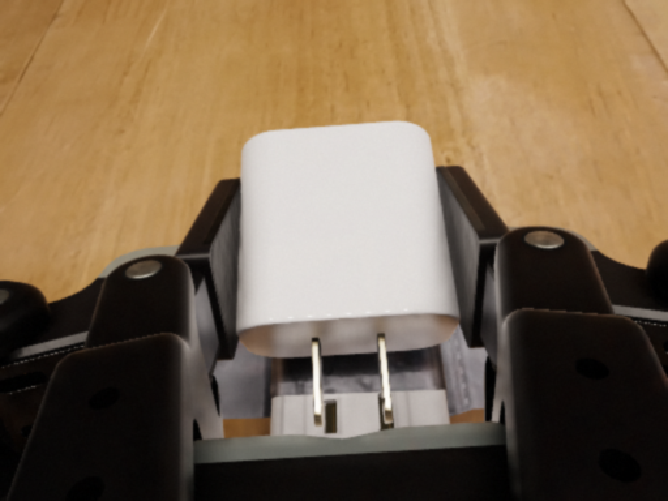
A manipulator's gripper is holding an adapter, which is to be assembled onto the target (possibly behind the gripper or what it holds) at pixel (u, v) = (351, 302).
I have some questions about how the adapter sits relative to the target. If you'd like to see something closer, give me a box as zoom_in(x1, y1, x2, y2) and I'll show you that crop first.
zoom_in(190, 120, 530, 460)
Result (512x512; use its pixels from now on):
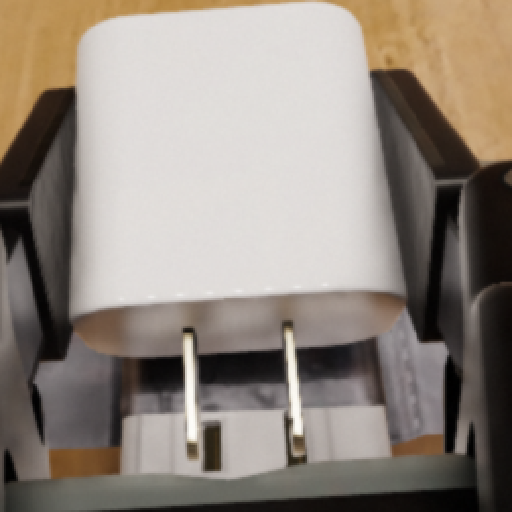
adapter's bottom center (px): [232, 223]
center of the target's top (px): [242, 274]
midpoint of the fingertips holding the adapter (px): [226, 137]
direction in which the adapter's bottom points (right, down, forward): [0.05, 0.42, 0.91]
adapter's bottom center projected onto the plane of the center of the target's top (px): [240, 259]
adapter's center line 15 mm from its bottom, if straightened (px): [219, 168]
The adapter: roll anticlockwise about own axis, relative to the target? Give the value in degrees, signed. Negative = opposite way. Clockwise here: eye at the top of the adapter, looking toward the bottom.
1
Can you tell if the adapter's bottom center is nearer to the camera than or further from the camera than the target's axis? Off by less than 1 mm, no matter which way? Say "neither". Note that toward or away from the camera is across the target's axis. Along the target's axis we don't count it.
further
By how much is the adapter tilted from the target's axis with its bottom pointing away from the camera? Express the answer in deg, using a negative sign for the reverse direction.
10
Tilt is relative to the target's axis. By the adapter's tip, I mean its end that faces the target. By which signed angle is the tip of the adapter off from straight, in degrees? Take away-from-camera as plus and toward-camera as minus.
+10°
